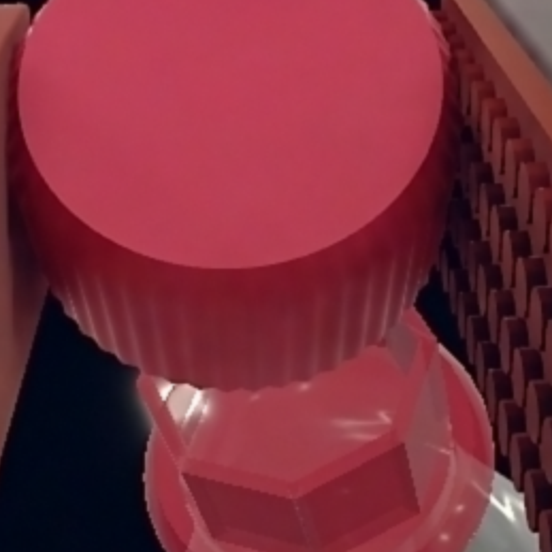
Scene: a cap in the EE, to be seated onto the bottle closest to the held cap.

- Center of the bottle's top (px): (284, 361)
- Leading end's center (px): (236, 198)
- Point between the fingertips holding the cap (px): (233, 140)
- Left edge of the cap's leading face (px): (35, 252)
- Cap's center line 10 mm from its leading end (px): (232, 126)
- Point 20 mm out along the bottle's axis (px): (235, 214)
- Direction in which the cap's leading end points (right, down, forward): [0.05, 0.45, 0.89]
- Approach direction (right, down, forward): [0.21, 0.59, 0.78]
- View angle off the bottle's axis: 33.6°
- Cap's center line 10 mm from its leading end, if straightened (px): (207, 107)
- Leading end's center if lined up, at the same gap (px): (238, 223)
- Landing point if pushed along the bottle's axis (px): (282, 338)

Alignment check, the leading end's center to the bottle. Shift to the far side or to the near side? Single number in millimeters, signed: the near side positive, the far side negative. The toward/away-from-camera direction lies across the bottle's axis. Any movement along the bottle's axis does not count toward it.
2

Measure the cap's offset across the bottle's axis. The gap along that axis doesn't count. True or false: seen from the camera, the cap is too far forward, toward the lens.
False

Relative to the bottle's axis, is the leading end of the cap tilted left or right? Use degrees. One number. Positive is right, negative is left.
-6.7

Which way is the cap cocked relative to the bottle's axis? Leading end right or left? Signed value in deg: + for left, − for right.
6.7

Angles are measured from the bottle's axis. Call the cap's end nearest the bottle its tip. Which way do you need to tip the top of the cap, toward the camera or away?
away

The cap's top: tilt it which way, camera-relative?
Away from the camera.
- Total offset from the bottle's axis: 2 mm
